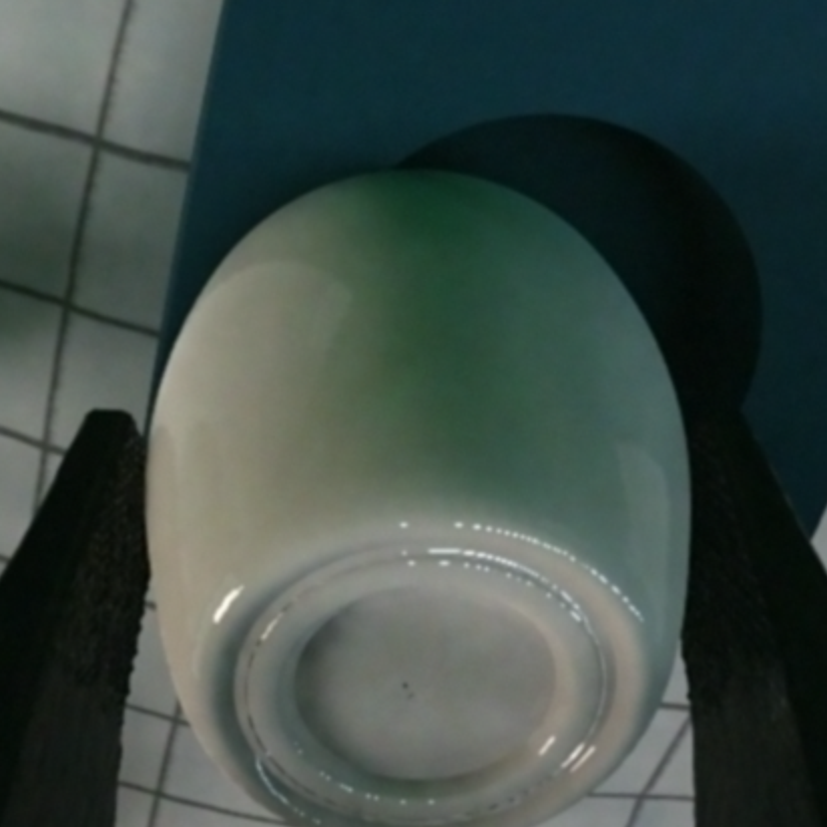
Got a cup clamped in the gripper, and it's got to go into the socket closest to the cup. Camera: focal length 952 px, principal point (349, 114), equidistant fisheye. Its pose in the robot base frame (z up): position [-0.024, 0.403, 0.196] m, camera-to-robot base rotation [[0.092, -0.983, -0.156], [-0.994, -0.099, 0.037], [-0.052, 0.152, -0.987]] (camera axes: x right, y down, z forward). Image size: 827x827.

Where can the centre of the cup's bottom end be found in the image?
(409, 403)

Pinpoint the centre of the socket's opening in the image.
(536, 351)

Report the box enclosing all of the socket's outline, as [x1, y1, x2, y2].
[300, 113, 761, 546]

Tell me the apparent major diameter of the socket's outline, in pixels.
469 px

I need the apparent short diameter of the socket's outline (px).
422 px

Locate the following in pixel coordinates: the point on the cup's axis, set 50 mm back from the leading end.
(417, 563)

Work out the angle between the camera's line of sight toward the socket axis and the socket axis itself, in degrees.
24°

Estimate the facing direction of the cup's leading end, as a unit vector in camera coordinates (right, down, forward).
[0.04, -0.07, 1.00]

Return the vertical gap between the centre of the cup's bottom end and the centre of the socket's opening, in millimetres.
3 mm

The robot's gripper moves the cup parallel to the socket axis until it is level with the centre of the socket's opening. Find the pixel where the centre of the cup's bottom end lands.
(409, 395)

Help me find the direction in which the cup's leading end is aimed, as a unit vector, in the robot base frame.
[-0.08, 0.00, -1.00]

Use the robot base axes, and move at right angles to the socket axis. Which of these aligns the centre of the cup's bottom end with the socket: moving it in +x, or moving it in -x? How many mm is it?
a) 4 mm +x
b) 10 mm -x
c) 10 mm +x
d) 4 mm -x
c

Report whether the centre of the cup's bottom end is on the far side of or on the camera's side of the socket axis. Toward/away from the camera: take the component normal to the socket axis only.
Far side

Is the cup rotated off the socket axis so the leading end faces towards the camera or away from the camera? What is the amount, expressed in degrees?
Away, 4°

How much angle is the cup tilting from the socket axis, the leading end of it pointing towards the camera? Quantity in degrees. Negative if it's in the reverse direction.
-4

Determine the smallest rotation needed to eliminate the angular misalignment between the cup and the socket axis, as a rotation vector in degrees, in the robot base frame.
[0, -5, 0]

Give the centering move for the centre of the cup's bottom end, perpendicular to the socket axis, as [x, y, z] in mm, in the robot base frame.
[9.6, -19.4, 0.0]

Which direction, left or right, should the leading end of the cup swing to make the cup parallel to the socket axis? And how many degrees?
Right, 1°

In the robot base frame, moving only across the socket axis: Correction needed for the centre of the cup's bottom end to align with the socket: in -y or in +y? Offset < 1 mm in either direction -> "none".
-y
